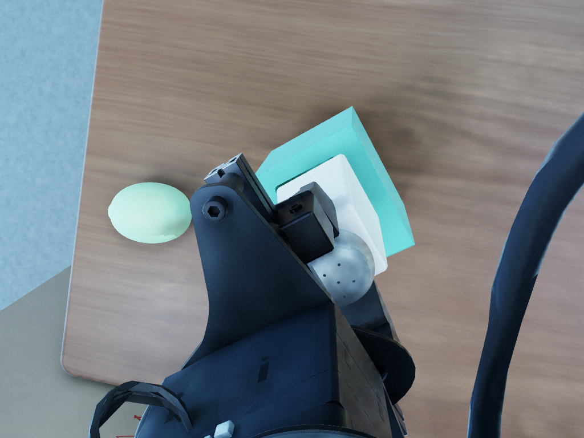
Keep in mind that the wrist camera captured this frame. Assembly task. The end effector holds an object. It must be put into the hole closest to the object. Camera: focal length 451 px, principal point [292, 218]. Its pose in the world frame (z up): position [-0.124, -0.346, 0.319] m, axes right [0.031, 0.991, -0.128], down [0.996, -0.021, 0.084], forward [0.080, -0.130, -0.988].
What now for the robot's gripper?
Swing the object's rear end 5° left, pivoting on its leading end. Move the object 2.7 mm left and 6.9 mm farther from the camera. Then slide it straight in.
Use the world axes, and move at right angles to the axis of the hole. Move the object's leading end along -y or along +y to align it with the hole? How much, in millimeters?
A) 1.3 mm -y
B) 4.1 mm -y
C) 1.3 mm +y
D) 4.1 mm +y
B
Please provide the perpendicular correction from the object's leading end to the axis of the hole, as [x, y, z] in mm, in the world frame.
[5.9, -4.1, -1.9]
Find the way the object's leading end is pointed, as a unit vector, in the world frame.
[-0.29, -0.08, -0.95]
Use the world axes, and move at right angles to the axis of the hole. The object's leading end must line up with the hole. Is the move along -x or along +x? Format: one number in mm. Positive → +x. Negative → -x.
5.9
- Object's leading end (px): [327, 204]
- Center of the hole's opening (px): [322, 203]
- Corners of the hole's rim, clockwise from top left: [273, 187], [336, 154], [371, 218], [309, 247]
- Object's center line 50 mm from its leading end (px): [333, 250]
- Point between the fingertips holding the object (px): [323, 247]
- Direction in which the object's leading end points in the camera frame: [0.03, -0.36, 0.93]
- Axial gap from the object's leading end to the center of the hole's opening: 17.8 mm
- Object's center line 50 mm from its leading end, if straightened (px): [319, 252]
